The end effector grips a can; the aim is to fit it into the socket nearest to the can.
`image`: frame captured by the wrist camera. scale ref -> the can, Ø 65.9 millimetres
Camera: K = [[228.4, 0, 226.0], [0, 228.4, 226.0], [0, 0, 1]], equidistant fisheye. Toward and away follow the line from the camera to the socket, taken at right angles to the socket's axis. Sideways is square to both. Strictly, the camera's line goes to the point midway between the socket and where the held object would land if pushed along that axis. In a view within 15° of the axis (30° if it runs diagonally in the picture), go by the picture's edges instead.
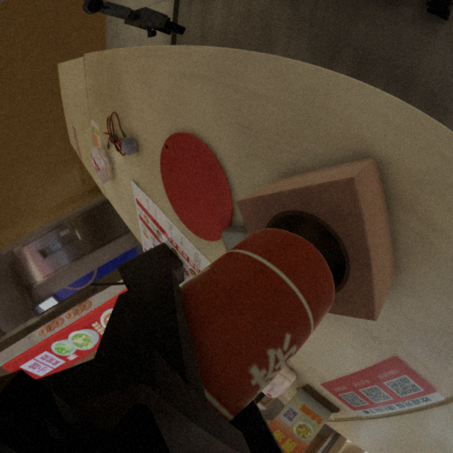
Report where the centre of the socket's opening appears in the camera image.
(303, 257)

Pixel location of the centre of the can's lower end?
(294, 267)

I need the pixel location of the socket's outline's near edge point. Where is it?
(328, 230)

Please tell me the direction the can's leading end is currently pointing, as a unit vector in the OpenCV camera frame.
[0.72, -0.48, 0.51]

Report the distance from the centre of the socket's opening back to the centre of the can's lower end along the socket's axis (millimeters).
22.6 mm

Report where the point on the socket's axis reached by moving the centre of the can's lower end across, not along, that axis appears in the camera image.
(285, 274)

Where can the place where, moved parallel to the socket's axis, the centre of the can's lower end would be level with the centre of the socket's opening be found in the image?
(312, 249)

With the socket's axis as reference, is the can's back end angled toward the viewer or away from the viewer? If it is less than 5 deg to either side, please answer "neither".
neither

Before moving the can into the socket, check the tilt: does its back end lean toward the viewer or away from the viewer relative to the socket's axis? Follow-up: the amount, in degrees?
away, 4 deg

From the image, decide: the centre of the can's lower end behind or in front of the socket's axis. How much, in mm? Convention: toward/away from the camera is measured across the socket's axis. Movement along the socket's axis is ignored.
in front, 12.2 mm

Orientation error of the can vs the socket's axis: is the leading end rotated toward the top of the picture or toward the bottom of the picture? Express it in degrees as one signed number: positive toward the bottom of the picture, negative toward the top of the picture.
-1

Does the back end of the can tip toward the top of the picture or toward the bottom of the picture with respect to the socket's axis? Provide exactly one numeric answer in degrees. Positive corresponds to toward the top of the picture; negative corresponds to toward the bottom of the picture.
-1
